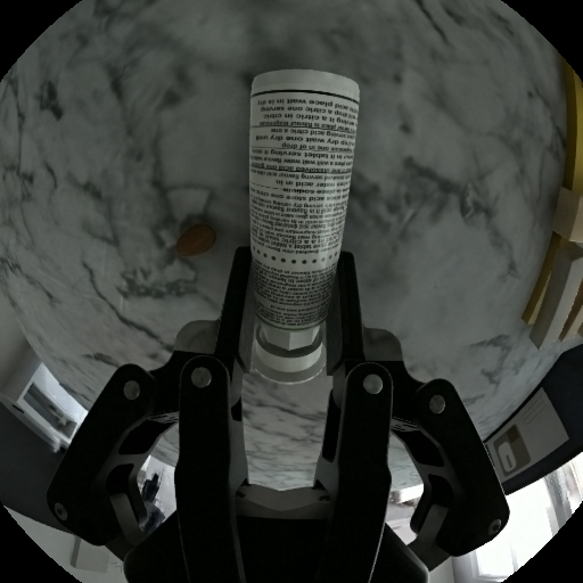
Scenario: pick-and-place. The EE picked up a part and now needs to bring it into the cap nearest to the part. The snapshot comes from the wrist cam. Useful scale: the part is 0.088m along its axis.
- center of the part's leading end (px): [290, 328]
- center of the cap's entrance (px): [289, 333]
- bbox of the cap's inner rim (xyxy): [260, 315, 318, 354]
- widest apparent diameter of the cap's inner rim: 59 px
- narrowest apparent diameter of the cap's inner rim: 39 px
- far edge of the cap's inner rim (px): [290, 315]
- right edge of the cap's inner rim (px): [319, 334]
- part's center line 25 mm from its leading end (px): [293, 276]
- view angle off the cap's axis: 48 degrees
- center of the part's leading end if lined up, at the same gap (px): [289, 325]
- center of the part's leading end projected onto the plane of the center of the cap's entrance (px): [289, 335]
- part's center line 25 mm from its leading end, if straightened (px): [293, 274]
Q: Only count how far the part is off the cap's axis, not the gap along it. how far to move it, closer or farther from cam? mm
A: farther, 1.6 mm
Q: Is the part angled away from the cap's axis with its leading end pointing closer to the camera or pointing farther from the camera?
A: farther
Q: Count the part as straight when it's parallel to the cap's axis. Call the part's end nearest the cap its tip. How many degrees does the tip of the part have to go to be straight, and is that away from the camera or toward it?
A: 4°, toward the camera
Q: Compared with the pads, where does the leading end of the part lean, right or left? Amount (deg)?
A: 1 degree right
